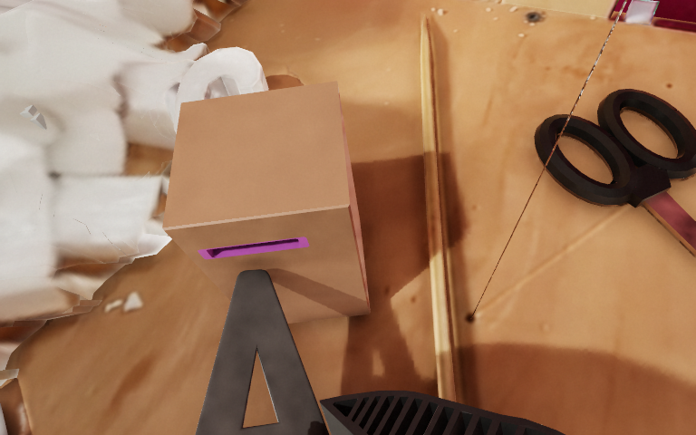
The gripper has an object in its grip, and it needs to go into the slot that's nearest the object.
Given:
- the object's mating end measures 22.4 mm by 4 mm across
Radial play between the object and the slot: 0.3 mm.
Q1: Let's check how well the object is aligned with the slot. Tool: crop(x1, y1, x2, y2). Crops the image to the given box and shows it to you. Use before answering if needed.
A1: crop(80, 95, 420, 435)
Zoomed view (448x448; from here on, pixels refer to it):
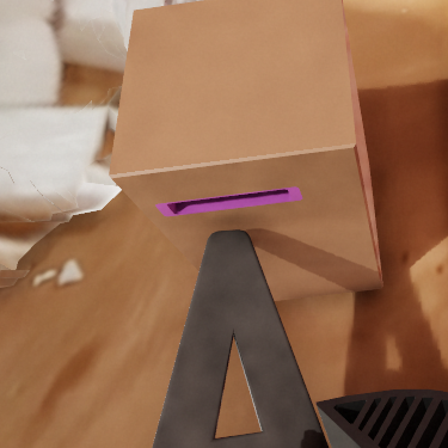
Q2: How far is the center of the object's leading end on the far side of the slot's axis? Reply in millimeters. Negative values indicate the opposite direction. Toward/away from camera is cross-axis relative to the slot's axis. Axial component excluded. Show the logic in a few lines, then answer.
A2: Leading end at (228, 232), slot at (229, 202)
Gap along the axis ≈ 2.2 mm
Pushed straight in, it lands at (228, 222)
Its miss has a component of 20.8 px to the far side
Scale that way ≈ 2.29 px/mm
Offset = 20.8 / 2.29 = 9.1 mm
Answer: 9.1
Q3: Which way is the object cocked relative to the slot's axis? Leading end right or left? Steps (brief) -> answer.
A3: Leading end at (228, 232)
30 mm back along its center line: (236, 391)
If it were straight, that would be at (224, 390)
The difference has a component of 12.3 px right
At about 5.82 px/mm, that's 12.3 / 5.82 = 2.1 mm
Its rear end leans asin(2.1 / 30) = 4° that way, so its leading end points left
Answer: left
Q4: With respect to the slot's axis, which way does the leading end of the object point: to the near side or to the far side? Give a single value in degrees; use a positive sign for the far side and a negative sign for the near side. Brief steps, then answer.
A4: Leading end at (228, 232)
30 mm back along its center line: (236, 391)
If it were straight, that would be at (224, 390)
The difference has a component of 1.9 px to the far side
At about 1.12 px/mm, that's 1.9 / 1.12 = 1.7 mm
Its rear end leans asin(1.7 / 30) = 3° that way, so its leading end points to the near side
Answer: -3
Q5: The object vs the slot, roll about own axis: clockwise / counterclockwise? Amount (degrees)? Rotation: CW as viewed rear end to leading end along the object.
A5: 16° clockwise
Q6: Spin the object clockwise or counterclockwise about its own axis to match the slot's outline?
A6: counterclockwise
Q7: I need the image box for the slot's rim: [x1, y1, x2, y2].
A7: [165, 188, 292, 214]
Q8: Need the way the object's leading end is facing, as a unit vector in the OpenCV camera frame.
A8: [-0.14, -0.88, 0.45]
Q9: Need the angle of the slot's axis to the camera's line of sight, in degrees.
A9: 62
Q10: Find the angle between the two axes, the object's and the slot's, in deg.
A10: 5
